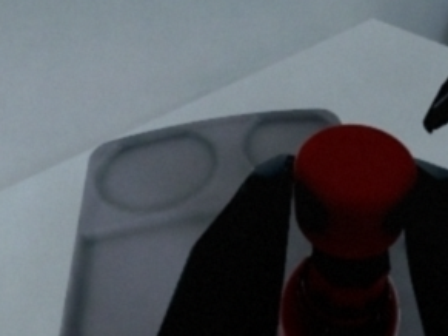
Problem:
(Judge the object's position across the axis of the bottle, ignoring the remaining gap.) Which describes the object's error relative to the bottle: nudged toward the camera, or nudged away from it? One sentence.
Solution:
It's nudged away from the camera.

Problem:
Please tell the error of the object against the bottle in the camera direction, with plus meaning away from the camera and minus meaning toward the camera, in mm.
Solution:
+1.9 mm

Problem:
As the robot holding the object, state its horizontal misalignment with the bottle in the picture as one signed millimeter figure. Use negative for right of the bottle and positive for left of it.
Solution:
+2.5 mm
